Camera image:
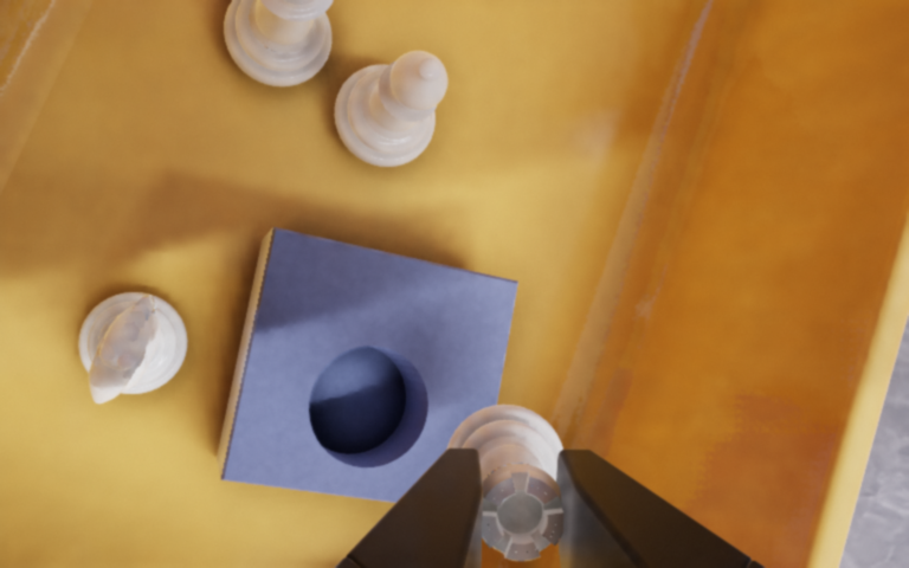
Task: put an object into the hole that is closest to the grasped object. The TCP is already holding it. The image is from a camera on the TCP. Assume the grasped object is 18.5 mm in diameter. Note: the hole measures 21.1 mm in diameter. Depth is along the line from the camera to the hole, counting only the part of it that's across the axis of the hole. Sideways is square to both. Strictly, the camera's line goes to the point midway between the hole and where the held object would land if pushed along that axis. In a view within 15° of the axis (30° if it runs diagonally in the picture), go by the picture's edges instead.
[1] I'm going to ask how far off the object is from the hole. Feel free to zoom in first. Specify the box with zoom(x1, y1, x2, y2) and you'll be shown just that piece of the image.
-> zoom(140, 68, 640, 568)
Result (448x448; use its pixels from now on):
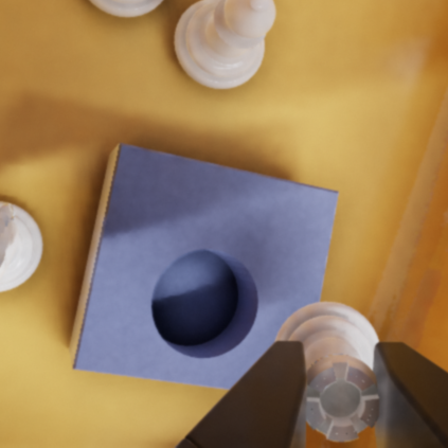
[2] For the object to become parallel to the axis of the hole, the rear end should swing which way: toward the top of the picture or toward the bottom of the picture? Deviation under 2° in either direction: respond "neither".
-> Up
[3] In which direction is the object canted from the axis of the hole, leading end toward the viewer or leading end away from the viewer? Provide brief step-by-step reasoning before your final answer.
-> Leading end at [326, 353]
20 mm back along its center line: [336, 386]
If it were straight, that would be at [374, 374]
The difference has a component of 28.2 px toward the viewer
At about 6.19 px/mm, that's 28.2 / 6.19 = 4.6 mm
Its rear end leans asin(4.6 / 20) = 13° that way, so its leading end points away from the viewer
Answer: Away
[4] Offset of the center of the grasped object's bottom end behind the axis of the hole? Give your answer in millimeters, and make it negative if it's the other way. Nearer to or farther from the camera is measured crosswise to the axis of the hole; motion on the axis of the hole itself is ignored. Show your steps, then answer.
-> Leading end at [326, 353], hole at [206, 303]
Gap along the axis ≈ 21.1 mm
Pushed straight in, it lands at [288, 336]
Its miss has a component of 88.6 px away from the viewer
Scale that way ≈ 4.84 px/mm
Offset = 88.6 / 4.84 = 18.3 mm
Answer: 18.3
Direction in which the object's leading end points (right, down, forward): [-0.02, -0.03, 1.00]
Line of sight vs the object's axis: 14°
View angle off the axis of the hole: 13°
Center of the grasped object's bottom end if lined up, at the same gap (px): [232, 315]
